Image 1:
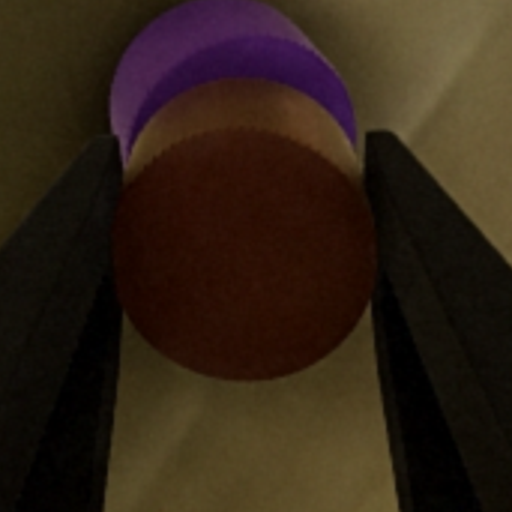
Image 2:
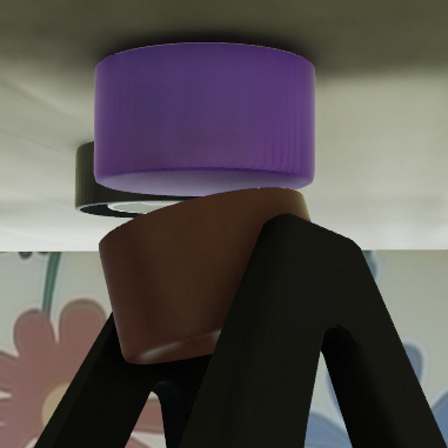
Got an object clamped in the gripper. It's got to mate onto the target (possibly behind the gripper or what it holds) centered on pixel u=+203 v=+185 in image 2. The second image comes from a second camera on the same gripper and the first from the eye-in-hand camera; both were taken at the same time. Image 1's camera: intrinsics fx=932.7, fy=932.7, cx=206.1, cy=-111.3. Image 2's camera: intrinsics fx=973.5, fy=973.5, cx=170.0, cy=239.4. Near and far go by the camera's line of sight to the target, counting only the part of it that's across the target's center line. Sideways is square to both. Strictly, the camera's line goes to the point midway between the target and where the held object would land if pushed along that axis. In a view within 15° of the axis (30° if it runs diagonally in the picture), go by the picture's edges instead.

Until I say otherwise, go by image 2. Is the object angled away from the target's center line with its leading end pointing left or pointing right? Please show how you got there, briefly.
Leading end at (201, 223)
10 mm back along its center line: (217, 291)
If it were straight, that would be at (200, 294)
The difference has a component of 17.2 px right
At about 7.24 px/mm, that's 17.2 / 7.24 = 2.4 mm
Its rear end leans asin(2.4 / 10) = 14° that way, so its leading end points left
Answer: Left
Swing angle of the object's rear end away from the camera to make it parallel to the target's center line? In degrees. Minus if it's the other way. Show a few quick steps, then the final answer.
If it were straight, the object would be seen about 85° from end-on
It's seen about 77° from end-on
Its rear end leans 85 - 77 = 8° towards the camera, so its leading end points away from the camera
Answer: +8
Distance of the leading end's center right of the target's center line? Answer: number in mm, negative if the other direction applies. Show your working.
Leading end at (201, 223), target at (203, 185)
Gap along the axis ≈ 5.7 mm
Pushed straight on, it lands at (201, 182)
Its miss has a component of 2.6 px left
Scale that way ≈ 7.07 px/mm
Offset = 2.6 / 7.07 = 0.4 mm
Answer: -0.4
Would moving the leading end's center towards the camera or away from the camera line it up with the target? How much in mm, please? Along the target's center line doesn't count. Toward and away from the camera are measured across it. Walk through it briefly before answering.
Image 2: leading end at (201, 223), target at (203, 185)
Image 1: leading end at (242, 189), target at (245, 150)
Let g be the gap along the axis, d the offset away from image 2's camera, and s the offset to the right in image 2
s ≈ -0.4 mm
In image 2 it looks 5.3 mm out along the axis: 0.99 g + 0.12 d = 5.3
In image 1 it looks -2.7 mm across the axis (right is positive): 0.97 d - 0.26 s = -2.7
Solving: g = 5.7 mm, d = -2.9 mm
Answer: 2.9 mm away
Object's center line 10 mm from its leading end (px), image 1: (242, 229)
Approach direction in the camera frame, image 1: [-0.23, -0.21, 0.95]
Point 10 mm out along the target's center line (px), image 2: (203, 254)
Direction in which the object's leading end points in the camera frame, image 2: [-0.23, -0.95, 0.21]
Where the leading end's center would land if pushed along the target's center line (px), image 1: (231, 167)
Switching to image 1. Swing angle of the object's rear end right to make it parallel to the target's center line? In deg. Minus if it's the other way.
+12
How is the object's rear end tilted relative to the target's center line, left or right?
Left
